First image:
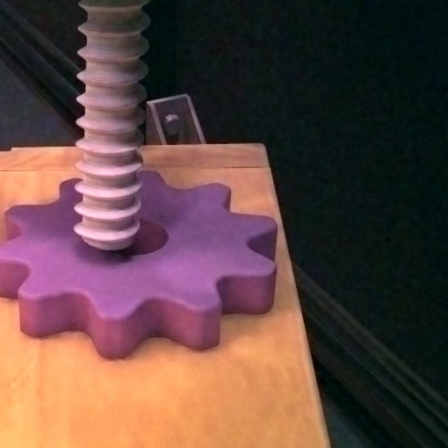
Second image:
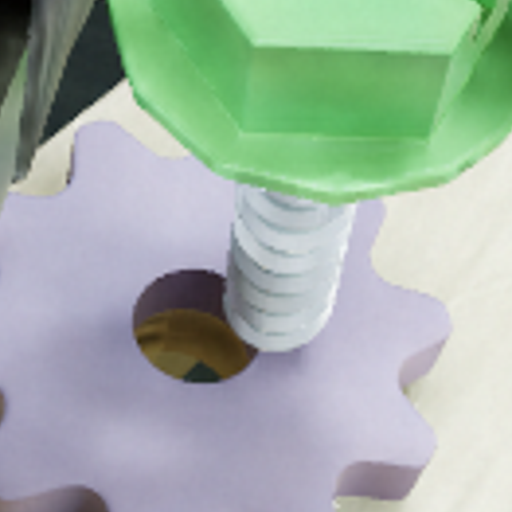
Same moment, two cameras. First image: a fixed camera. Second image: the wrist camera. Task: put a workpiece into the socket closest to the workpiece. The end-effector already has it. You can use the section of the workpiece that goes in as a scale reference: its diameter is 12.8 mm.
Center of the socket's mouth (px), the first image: (132, 236)
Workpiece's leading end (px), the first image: (103, 238)
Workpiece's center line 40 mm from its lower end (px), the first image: (111, 15)
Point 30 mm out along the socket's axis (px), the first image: (132, 84)
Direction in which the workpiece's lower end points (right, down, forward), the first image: [0.02, 0.88, 0.48]
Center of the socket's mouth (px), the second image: (198, 324)
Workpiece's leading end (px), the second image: (276, 305)
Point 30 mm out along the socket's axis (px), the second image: (248, 153)
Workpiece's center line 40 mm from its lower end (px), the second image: (318, 78)
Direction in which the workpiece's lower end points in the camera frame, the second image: [-0.13, 0.53, 0.84]
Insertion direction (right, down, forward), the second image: [-0.23, 0.57, 0.79]
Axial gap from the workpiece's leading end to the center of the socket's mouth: 2.9 mm
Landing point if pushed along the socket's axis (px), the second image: (271, 319)
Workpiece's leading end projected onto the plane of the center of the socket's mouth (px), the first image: (104, 252)

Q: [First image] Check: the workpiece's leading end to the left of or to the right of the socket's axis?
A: Left

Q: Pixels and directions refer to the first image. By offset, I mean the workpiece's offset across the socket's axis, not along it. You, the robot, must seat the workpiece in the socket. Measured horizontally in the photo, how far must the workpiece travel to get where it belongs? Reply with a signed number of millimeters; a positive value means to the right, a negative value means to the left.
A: +5.2 mm

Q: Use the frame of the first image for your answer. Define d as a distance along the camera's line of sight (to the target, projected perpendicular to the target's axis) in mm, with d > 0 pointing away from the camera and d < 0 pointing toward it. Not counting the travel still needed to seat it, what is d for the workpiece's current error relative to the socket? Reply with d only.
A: -5.6

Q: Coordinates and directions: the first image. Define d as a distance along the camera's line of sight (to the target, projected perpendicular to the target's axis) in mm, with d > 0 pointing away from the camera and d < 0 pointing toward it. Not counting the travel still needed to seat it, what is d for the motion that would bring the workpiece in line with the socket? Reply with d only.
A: 5.6

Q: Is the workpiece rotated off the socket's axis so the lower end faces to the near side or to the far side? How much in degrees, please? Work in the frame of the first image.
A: Near side, 6°

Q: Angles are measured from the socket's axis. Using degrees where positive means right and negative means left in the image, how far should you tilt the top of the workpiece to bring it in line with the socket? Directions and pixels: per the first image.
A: -3°

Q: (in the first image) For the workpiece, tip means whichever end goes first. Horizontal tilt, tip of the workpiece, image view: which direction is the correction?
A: Right
